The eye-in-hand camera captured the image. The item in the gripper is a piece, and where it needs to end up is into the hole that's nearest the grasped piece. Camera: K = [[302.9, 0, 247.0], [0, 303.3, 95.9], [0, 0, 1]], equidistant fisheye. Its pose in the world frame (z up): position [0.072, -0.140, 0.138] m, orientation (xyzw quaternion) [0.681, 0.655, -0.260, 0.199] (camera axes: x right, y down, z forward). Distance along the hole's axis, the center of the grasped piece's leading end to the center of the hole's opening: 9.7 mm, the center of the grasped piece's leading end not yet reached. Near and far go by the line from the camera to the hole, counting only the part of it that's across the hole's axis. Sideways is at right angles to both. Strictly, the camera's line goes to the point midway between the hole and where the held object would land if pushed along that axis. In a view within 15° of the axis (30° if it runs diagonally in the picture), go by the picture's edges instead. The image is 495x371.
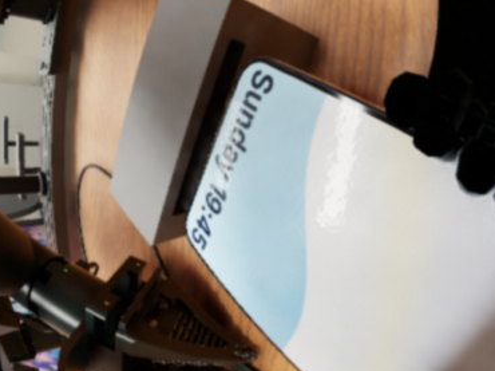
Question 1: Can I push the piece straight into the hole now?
Not yet. Swing the piece's rear end 5° toward the top of the picture and 8° further from the camera, pivoting on its leading end. Shift the piece 1.6 mm toward the top of the picture and 1.8 mm further from the camera. Then slide it straight in.
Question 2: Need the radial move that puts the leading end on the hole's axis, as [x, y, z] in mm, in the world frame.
[-0.6, 0.3, -2.3]
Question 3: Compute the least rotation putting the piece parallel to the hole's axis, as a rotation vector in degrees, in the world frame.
[-9, 4, 1]
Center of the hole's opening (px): (205, 136)
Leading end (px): (217, 151)
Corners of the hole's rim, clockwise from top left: (230, 38), (246, 43), (187, 212), (171, 216)
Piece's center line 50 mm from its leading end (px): (319, 243)
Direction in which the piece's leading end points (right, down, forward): [-0.59, -0.37, 0.71]
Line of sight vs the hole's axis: 51°
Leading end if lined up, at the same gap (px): (222, 149)
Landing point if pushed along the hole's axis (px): (200, 138)
